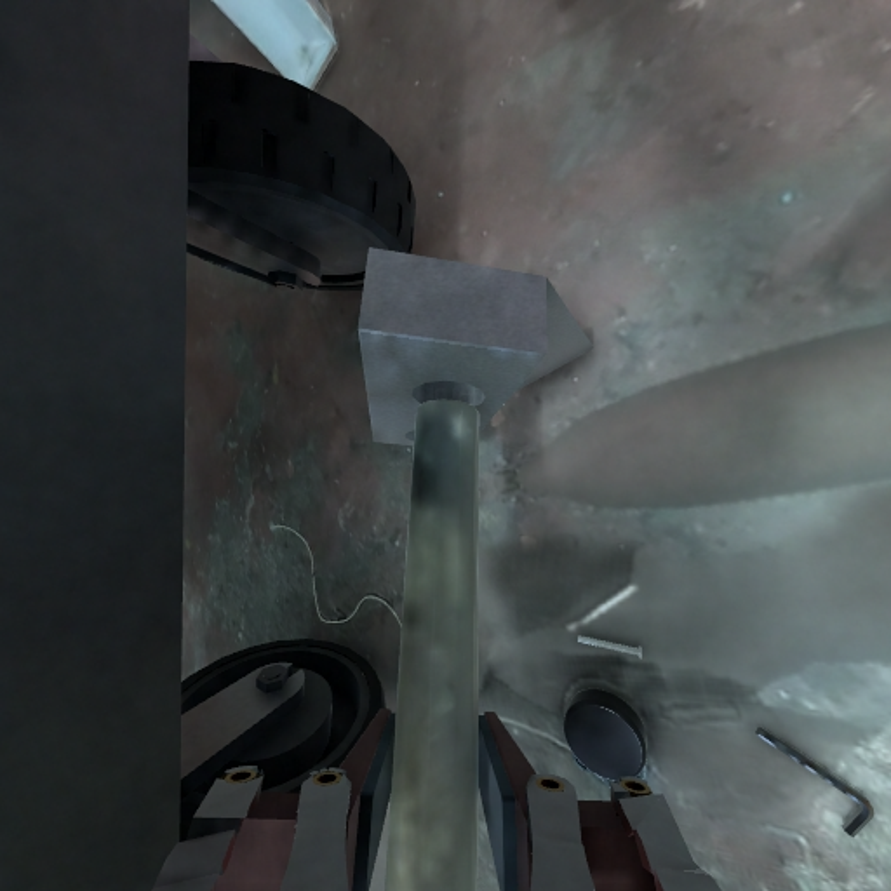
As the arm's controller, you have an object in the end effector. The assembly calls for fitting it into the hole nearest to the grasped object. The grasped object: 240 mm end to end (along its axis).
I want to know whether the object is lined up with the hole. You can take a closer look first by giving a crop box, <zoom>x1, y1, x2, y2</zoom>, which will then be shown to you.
<zoom>270, 290, 630, 650</zoom>
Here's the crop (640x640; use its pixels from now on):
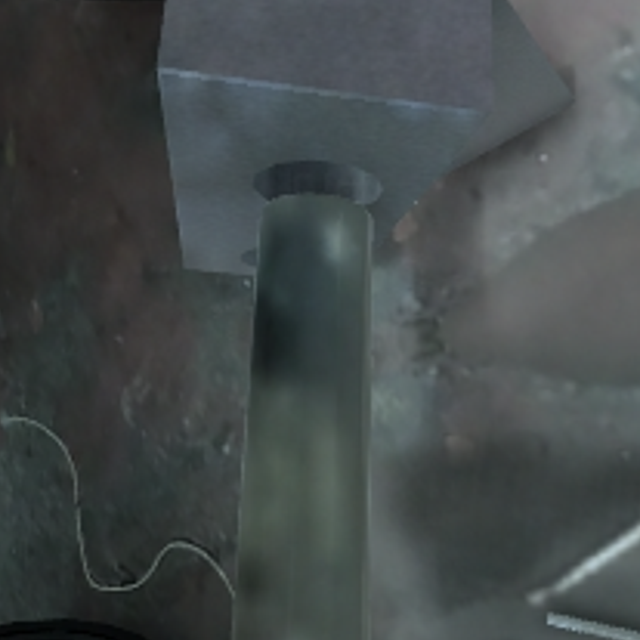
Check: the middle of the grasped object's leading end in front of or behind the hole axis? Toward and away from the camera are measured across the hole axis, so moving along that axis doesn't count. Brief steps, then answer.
Leading end at (316, 211), hole at (317, 188)
Gap along the axis ≈ 3.5 mm
Pushed straight in, it lands at (316, 198)
Its miss has a component of 10.1 px away from the viewer
Scale that way ≈ 1.56 px/mm
Offset = 10.1 / 1.56 = 6.5 mm
Final answer: Behind
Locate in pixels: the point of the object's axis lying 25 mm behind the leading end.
(309, 310)
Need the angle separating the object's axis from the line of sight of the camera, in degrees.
69
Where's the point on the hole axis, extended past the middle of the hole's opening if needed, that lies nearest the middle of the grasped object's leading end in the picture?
(316, 201)
